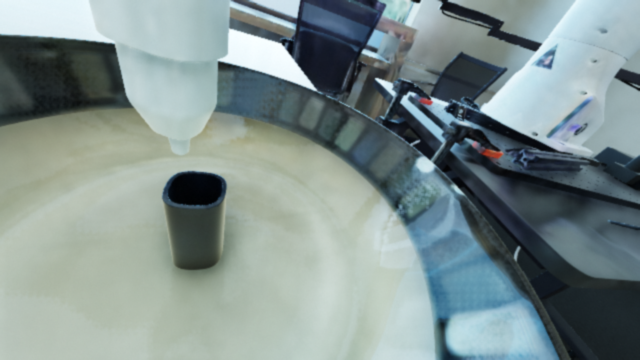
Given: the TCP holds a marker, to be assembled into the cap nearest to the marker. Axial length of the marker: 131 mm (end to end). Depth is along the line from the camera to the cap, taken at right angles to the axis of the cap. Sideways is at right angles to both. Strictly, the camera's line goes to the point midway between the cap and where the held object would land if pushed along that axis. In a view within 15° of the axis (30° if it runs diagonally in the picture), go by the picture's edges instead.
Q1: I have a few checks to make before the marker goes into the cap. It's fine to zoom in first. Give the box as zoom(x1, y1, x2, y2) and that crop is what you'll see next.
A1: zoom(0, 0, 350, 350)
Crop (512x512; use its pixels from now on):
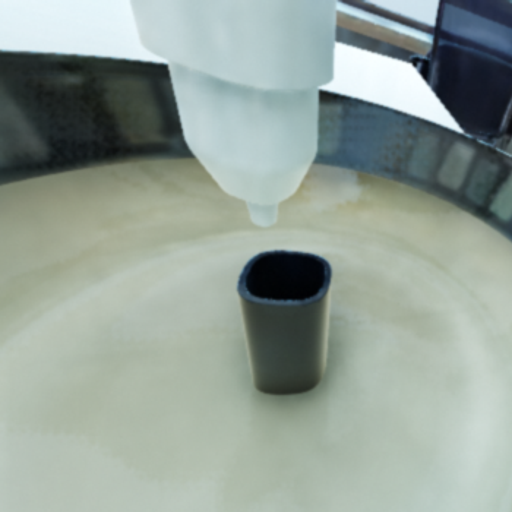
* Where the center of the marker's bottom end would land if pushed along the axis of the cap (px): [270, 297]
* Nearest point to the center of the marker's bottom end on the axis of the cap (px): [285, 205]
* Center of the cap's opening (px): [287, 275]
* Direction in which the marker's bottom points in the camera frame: [-0.29, 0.75, 0.60]
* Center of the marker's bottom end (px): [264, 224]
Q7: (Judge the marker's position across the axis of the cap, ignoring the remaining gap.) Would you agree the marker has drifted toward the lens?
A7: Yes
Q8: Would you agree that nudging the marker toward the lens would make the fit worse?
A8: Yes
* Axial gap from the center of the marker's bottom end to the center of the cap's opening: 18.2 mm
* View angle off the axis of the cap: 47°
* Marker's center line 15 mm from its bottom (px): [256, 139]
